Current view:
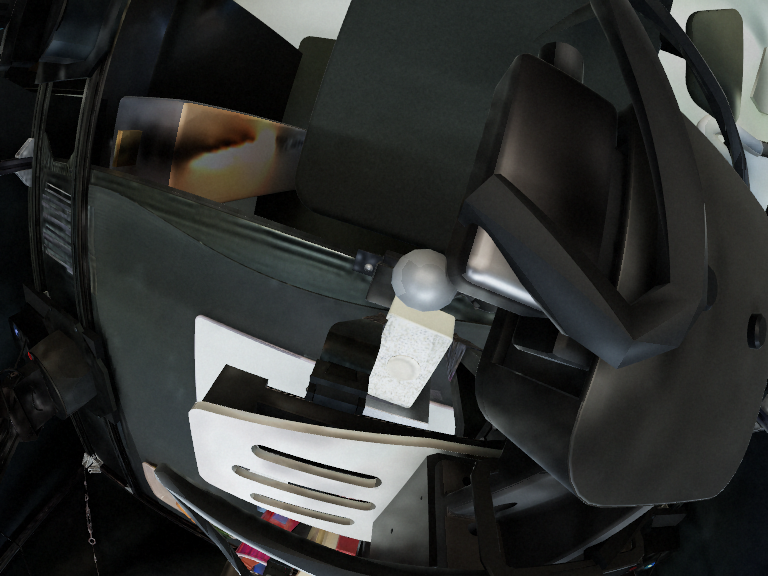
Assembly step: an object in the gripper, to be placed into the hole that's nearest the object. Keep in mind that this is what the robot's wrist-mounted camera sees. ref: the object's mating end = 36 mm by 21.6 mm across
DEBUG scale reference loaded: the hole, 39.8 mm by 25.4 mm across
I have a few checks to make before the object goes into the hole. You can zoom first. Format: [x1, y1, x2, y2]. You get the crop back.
[270, 220, 490, 440]
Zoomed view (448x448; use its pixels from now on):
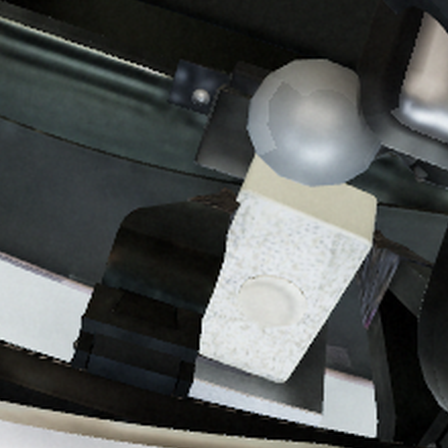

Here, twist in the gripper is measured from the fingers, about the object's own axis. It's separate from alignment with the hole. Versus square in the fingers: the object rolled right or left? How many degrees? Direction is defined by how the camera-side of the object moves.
left, 8.1°

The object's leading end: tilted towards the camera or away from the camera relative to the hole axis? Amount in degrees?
away, 11.8°

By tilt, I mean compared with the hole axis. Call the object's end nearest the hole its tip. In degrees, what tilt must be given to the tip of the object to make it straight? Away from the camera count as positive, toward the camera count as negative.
-11.8°

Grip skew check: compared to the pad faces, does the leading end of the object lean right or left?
right

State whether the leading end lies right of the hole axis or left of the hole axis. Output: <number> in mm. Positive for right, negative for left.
+12

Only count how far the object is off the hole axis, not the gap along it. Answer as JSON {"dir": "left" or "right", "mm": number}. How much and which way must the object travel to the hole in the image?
{"dir": "left", "mm": 12}

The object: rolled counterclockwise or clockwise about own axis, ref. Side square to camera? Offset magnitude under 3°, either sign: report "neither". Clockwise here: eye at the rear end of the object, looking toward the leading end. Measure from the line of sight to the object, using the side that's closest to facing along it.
counterclockwise

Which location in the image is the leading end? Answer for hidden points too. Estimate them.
(241, 344)

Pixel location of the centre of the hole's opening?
(206, 339)

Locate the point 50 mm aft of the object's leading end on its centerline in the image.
(287, 240)

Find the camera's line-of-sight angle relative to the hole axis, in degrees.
51.8°

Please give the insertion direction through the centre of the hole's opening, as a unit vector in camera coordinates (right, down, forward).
[-0.26, 0.90, 0.36]

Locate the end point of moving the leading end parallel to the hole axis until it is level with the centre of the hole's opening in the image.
(237, 353)

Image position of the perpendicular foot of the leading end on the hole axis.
(209, 331)
